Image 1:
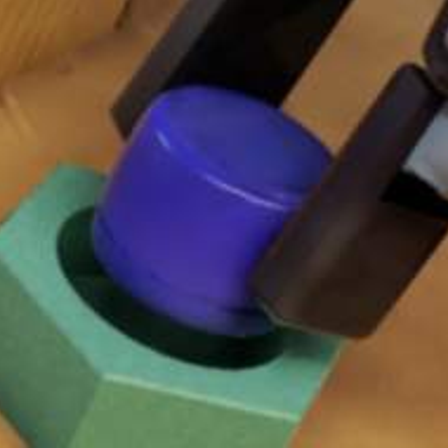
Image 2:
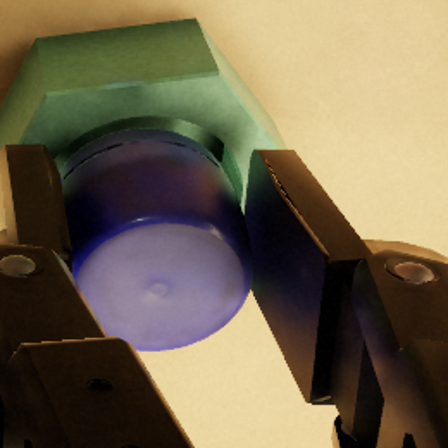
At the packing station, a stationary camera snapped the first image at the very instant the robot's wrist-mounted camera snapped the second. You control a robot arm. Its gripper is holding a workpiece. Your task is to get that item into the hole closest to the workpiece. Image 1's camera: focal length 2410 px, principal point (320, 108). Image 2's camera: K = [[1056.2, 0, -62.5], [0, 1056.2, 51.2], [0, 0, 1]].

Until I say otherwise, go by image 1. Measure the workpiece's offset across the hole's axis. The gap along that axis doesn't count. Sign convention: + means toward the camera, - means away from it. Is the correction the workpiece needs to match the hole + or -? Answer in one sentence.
The correction is +.

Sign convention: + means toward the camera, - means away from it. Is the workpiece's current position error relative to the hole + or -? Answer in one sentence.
The error is -.

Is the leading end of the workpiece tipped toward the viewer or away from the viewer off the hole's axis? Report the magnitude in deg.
Toward, 1.3 degrees

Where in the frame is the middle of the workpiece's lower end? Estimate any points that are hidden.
(189, 269)

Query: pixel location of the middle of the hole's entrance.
(175, 284)

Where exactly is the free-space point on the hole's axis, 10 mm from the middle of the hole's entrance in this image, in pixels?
(204, 227)

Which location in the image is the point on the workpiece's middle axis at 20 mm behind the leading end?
(248, 152)

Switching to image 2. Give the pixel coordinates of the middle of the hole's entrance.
(139, 200)

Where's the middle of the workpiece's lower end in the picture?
(137, 198)

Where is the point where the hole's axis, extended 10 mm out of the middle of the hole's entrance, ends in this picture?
(149, 240)

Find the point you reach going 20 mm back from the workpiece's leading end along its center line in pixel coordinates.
(156, 281)

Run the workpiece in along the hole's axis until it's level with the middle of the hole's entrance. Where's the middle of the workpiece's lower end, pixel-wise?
(135, 191)

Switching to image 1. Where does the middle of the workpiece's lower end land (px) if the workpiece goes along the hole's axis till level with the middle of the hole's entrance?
(184, 279)

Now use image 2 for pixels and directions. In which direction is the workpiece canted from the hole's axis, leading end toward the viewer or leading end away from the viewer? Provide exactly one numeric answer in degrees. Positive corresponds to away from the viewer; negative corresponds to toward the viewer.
+0.9
